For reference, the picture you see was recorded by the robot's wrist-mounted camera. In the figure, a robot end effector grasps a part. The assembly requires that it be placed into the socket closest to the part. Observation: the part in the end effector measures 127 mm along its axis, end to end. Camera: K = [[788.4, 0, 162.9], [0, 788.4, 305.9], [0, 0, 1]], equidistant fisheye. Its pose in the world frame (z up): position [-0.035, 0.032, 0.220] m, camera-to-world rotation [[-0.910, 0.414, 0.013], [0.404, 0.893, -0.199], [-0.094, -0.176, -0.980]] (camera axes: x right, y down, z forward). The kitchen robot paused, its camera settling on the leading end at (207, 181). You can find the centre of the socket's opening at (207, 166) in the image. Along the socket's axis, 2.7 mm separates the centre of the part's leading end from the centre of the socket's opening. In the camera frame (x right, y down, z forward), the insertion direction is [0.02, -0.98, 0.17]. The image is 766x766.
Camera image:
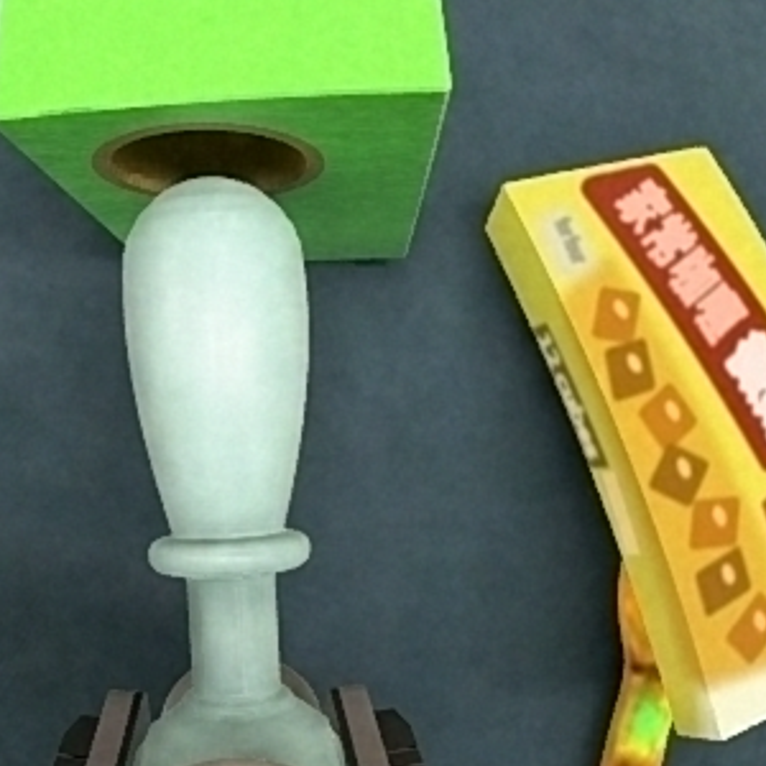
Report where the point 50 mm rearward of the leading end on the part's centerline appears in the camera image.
(223, 460)
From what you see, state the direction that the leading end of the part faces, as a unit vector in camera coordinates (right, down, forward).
[-0.05, -0.98, 0.20]
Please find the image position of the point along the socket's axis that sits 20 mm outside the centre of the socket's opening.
(206, 273)
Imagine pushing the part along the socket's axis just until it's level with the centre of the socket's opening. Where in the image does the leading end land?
(207, 167)
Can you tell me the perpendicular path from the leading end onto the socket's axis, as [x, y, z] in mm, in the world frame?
[-0.1, 0.1, 0.1]
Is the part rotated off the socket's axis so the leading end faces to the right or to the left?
Left
